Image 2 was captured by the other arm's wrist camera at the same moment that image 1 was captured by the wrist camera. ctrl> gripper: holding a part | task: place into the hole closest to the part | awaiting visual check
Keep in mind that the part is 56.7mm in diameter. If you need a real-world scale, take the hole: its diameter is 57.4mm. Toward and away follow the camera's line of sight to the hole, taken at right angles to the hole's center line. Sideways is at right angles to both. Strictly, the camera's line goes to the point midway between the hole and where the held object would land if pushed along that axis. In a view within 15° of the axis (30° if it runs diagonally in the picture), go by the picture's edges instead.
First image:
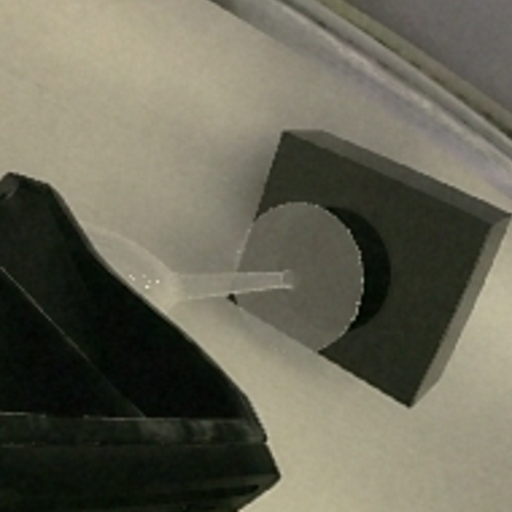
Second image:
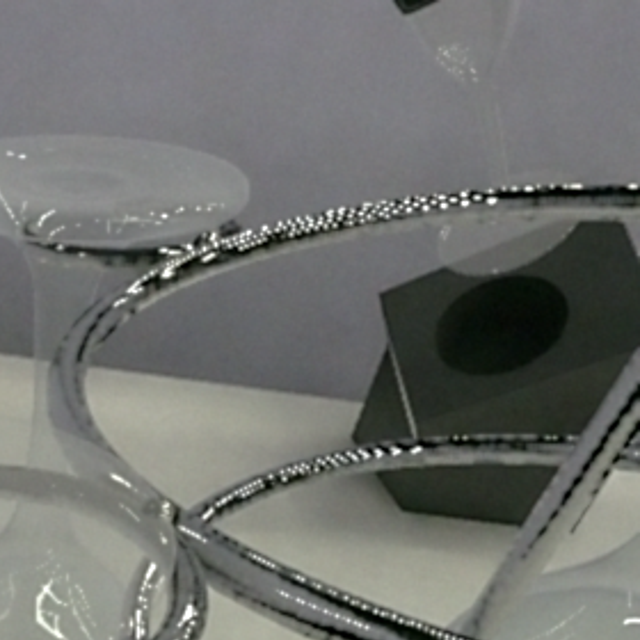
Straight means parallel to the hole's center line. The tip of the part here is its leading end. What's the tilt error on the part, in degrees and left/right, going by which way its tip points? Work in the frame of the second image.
6° right

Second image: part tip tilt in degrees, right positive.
6

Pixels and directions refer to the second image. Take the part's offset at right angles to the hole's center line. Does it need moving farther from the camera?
No.

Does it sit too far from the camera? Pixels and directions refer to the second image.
Yes.

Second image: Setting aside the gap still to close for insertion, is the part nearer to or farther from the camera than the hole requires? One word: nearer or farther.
farther

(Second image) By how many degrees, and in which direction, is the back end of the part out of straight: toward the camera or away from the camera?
5°, away from the camera

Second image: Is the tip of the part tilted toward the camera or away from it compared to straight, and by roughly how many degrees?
Toward the camera, 5°

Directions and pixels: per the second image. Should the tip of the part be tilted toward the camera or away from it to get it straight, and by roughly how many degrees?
Away from the camera, 5°

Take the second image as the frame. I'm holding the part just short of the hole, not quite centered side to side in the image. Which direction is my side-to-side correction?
Leftward.

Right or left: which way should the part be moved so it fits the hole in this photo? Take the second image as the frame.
left

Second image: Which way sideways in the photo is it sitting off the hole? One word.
right
